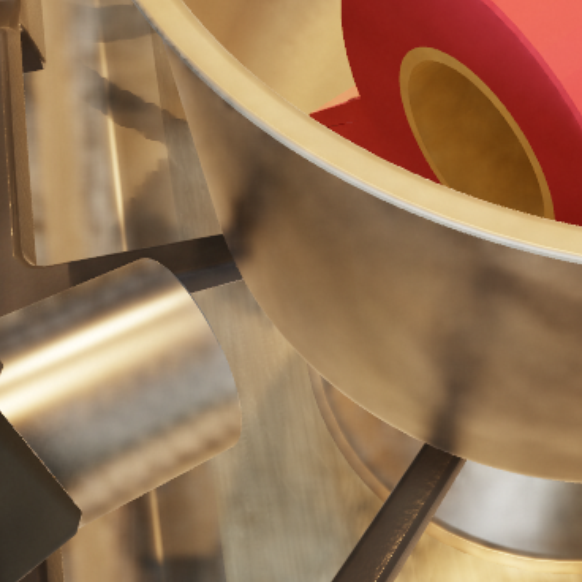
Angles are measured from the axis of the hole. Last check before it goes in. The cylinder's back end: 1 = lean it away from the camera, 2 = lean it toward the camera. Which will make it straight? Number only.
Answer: 1
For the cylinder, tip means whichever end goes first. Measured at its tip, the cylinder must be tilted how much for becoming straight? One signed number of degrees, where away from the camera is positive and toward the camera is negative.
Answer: -11°
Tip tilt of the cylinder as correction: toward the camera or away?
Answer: As correction, the tip should be tilted 11° toward the camera.
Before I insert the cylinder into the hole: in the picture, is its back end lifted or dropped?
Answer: Lifted
